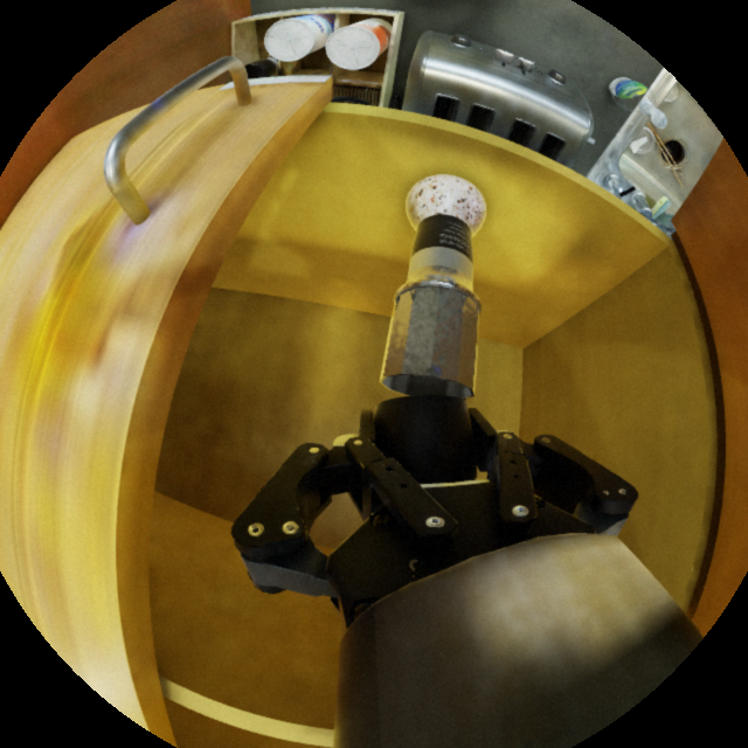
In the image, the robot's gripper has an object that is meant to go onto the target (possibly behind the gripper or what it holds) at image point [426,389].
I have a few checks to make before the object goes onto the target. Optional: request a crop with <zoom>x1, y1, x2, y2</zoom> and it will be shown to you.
<zoom>320, 320, 480, 480</zoom>
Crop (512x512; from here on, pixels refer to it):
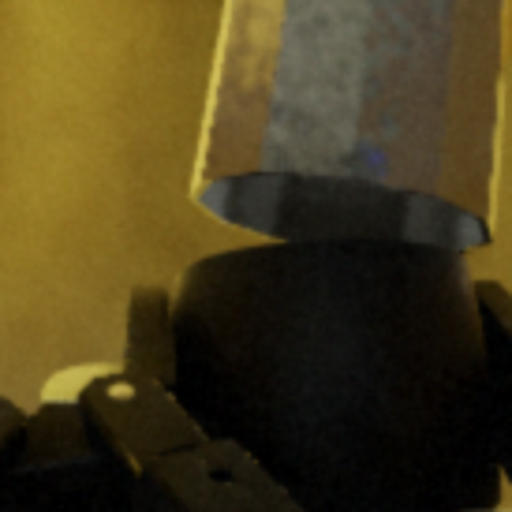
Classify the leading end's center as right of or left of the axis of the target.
left
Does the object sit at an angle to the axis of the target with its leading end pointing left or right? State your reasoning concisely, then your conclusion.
Leading end at (322,270)
30 mm back along its center line: (329,442)
If it were straight, that would be at (294,440)
The difference has a component of 34.0 px right
At about 5.85 px/mm, that's 34.0 / 5.85 = 5.8 mm
Its rear end leans asin(5.8 / 30) = 11° that way, so its leading end points left
Final answer: left
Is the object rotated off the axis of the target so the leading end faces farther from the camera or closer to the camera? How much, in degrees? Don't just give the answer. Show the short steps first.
If it were straight, the object would be seen about 79° from end-on
It's seen about 79° from end-on
Its rear end leans 79 - 79 = 0°
Final answer: 0 degrees
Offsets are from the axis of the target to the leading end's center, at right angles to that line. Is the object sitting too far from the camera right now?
Yes
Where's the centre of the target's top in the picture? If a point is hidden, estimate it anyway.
(340,221)
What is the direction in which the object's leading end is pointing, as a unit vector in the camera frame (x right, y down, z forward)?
[-0.01, -0.95, 0.30]
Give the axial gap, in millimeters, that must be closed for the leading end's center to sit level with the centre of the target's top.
5.8 mm
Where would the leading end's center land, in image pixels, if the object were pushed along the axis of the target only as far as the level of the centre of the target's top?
(327,238)
